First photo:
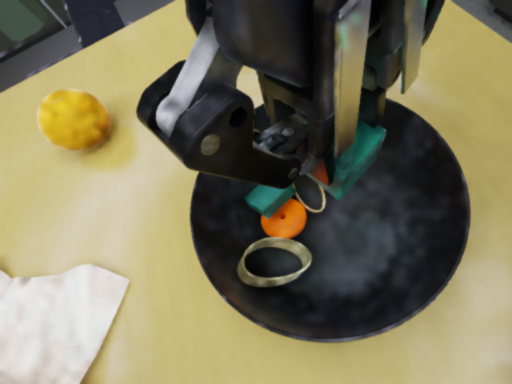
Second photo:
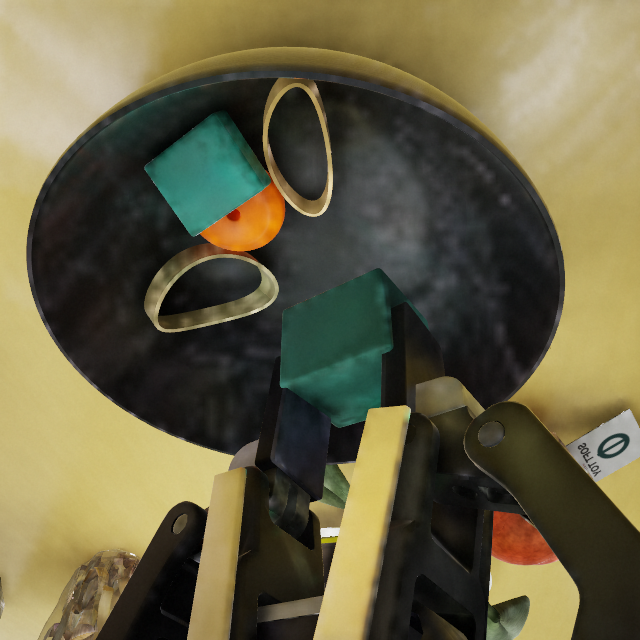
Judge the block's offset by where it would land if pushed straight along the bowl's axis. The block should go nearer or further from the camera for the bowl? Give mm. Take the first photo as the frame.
Nearer, 15.5 mm.
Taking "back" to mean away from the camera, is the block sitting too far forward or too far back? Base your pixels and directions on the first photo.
too far back
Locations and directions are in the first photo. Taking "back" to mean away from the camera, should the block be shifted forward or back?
forward
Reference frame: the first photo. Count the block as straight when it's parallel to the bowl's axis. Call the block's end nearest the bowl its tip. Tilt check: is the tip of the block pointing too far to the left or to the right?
left
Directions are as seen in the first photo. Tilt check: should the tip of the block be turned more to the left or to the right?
right
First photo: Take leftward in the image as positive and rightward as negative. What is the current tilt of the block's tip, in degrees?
2°
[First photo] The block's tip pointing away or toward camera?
away
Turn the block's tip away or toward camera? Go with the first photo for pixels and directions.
toward
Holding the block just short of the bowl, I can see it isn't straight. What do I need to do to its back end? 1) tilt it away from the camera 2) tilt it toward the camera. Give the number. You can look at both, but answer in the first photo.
1
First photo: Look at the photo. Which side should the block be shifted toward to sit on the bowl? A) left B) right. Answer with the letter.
A
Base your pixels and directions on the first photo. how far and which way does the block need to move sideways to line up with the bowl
17.1 mm left
